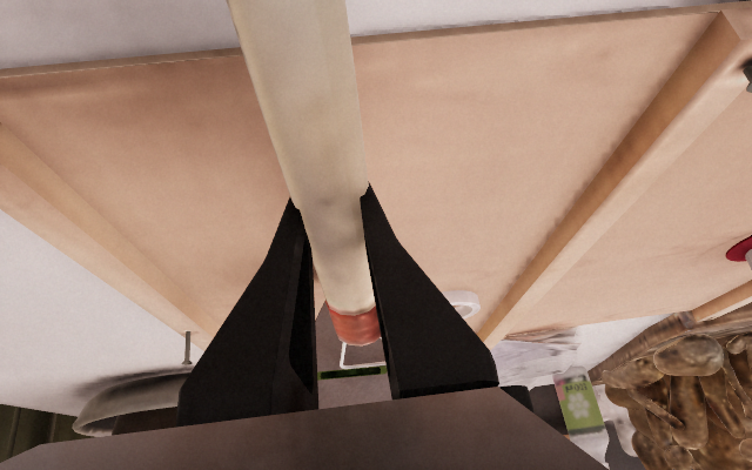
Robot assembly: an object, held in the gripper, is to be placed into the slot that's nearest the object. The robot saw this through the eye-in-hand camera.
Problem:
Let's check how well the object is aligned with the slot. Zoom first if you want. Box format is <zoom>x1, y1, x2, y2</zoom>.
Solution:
<zoom>280, 250, 480, 450</zoom>
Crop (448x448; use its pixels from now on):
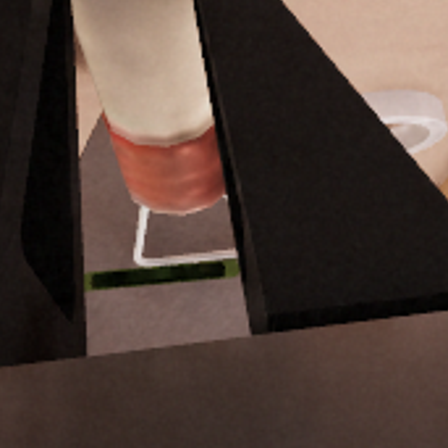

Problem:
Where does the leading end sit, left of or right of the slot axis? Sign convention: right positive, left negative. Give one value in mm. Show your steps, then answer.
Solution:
Leading end at [200, 258], slot at [157, 275]
Gap along the axis ≈ 6.5 mm
Pushed straight in, it lands at [201, 263]
Its miss has a component of 43.2 px right
Scale that way ≈ 3.76 px/mm
Offset = 43.2 / 3.76 = 11.5 mm
=> 11.5

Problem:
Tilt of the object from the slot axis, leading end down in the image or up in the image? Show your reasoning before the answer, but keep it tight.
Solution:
Leading end at [200, 258]
50 mm back along its center line: [183, 180]
If it were straight, that would be at [193, 213]
The difference has a component of 33.0 px up in the image
At about 4.53 px/mm, that's 33.0 / 4.53 = 7.3 mm
Its rear end leans asin(7.3 / 50) = 8° that way, so its leading end points down in the image
=> Down

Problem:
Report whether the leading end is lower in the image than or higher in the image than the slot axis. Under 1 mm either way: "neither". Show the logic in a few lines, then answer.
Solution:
Leading end at [200, 258], slot at [157, 275]
Gap along the axis ≈ 6.5 mm
Pushed straight in, it lands at [201, 263]
Its miss has a component of 11.5 px up in the image
Scale that way ≈ 3.87 px/mm
Offset = 11.5 / 3.87 = 3.0 mm
=> Higher

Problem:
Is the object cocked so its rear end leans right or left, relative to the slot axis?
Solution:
Left

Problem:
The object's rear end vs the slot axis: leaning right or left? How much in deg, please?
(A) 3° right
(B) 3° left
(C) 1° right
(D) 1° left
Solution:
B

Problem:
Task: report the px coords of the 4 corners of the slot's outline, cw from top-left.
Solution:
[90, 273], [224, 261], [225, 276], [90, 289]

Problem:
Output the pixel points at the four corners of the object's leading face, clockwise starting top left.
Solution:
[144, 261], [256, 248], [256, 255], [144, 268]

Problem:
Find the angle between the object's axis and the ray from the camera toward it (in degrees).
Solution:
20
